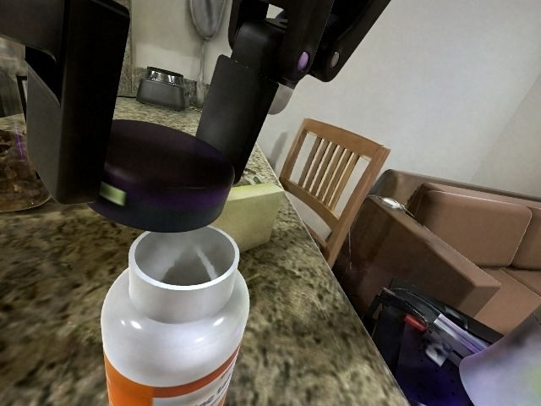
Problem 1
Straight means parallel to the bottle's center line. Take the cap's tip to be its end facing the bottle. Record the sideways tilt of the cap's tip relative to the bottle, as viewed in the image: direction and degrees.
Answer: Left, 8.7°
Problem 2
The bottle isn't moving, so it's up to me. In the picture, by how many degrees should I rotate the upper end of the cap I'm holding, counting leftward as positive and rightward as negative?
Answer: 8.7°
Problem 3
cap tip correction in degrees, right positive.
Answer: 8.7
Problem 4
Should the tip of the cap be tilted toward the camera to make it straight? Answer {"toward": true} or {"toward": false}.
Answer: {"toward": true}
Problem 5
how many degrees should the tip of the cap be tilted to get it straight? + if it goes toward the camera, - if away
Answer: +5.5°
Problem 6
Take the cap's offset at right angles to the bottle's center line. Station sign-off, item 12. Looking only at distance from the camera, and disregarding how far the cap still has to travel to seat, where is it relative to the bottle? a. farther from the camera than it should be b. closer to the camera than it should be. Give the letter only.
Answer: a
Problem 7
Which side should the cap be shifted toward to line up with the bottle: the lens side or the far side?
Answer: the lens side
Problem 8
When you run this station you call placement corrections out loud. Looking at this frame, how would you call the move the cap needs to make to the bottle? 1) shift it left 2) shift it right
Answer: 2
